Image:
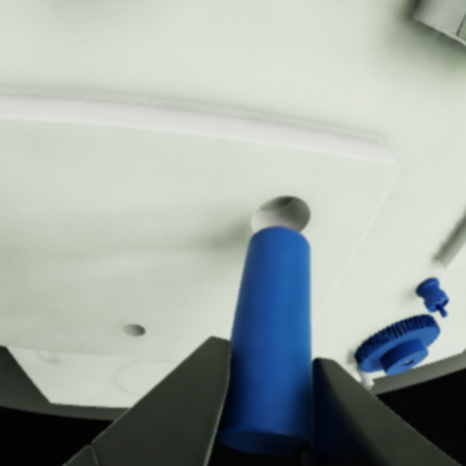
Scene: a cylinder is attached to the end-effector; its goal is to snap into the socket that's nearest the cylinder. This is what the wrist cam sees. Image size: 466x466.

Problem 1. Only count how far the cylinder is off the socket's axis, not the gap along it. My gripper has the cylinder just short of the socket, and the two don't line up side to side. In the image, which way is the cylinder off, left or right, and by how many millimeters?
Left, 3.0 mm
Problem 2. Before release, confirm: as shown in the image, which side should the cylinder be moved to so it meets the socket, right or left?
Right
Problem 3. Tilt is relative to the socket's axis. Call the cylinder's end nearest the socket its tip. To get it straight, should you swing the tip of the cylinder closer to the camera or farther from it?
closer
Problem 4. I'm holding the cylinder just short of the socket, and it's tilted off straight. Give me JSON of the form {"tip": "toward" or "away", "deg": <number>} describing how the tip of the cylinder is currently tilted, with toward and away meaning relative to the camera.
{"tip": "away", "deg": 10}
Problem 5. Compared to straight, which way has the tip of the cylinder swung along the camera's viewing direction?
Away from the camera
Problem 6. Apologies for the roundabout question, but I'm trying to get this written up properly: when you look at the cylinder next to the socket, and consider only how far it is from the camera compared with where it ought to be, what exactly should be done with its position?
Move it farther from the camera
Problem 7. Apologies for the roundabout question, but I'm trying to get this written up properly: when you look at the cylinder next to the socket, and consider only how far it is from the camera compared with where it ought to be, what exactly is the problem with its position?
It's too close to the camera
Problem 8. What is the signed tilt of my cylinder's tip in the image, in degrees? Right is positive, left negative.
16°
